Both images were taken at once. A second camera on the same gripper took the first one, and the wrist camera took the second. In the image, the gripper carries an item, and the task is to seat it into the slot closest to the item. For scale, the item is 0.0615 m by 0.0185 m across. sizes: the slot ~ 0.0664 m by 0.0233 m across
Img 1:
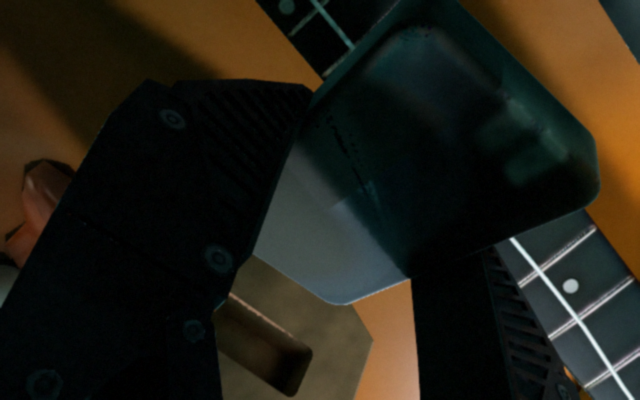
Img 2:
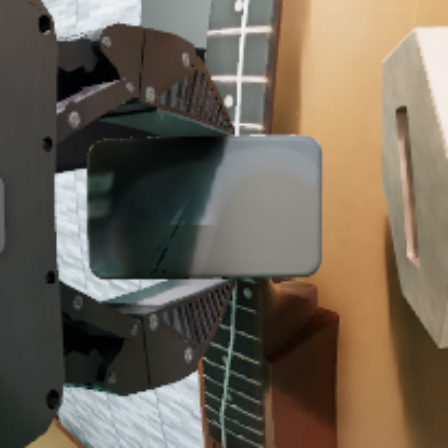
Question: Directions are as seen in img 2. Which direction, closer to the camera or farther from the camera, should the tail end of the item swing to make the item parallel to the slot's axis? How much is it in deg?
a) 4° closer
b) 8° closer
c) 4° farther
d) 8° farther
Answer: c
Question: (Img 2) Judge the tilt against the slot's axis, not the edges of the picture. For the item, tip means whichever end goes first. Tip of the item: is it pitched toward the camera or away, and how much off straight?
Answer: Away, 4°
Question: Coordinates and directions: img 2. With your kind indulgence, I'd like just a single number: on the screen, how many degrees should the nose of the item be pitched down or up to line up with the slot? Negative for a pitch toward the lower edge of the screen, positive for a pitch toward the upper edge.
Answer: +7°
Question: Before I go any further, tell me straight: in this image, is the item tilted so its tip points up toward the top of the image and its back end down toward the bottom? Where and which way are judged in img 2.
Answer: No
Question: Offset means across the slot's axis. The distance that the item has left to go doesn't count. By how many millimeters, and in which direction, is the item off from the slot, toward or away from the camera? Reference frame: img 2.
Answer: 18.8 mm away from the camera
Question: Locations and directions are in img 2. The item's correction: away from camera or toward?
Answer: Toward the camera.
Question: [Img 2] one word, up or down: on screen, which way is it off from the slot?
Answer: down
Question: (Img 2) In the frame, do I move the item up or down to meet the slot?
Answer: up
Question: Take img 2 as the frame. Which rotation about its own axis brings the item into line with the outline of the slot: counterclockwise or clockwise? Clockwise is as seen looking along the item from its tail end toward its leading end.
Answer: clockwise
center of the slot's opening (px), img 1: [239, 330]
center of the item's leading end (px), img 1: [281, 250]
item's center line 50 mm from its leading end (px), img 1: [363, 195]
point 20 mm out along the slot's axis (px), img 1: [257, 313]
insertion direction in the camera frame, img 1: [-0.48, 0.52, 0.71]
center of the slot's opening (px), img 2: [407, 186]
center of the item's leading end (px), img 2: [320, 206]
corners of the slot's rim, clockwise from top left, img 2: [395, 108], [406, 104], [420, 270], [407, 257]
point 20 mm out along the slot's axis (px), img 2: [359, 191]
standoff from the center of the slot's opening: 35.9 mm
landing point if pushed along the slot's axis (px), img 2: [400, 197]
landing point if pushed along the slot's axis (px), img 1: [246, 287]
